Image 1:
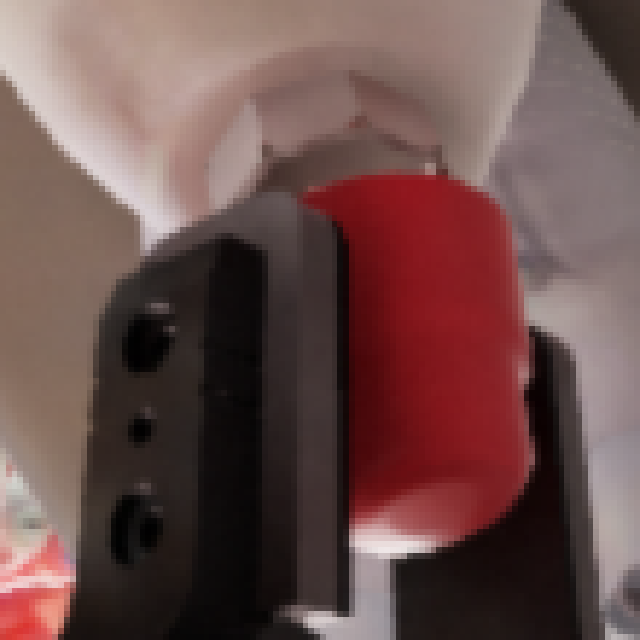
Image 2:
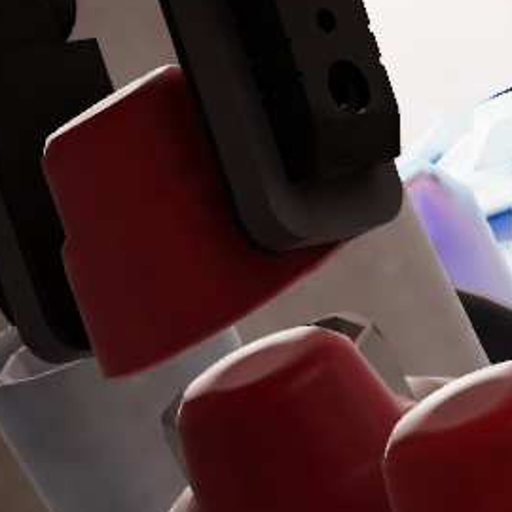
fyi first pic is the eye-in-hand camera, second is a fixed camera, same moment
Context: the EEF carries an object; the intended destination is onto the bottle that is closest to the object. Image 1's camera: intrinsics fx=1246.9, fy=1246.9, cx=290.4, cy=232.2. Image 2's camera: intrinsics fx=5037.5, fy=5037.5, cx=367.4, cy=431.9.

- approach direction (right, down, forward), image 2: [0.42, 0.85, 0.31]
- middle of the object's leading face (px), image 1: [356, 280]
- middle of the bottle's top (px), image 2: [267, 371]
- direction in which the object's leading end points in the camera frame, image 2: [0.52, 0.84, 0.15]
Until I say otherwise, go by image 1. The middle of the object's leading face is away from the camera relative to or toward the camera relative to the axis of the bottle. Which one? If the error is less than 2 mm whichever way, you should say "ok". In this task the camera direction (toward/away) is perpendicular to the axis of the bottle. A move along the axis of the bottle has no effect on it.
ok
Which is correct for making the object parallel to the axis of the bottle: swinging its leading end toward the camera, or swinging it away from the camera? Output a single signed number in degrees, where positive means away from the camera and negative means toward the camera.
10
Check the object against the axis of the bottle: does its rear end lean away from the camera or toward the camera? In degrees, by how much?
away, 10 deg
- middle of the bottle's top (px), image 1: [340, 228]
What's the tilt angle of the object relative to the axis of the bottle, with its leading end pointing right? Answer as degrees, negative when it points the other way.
-2
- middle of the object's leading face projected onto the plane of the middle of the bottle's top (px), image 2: [266, 372]
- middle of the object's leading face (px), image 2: [233, 306]
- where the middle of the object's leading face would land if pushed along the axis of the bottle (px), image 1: [341, 226]
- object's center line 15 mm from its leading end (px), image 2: [167, 197]
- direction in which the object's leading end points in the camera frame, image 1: [-0.23, -0.74, 0.63]
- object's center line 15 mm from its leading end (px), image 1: [395, 394]
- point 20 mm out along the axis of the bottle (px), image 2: [193, 224]
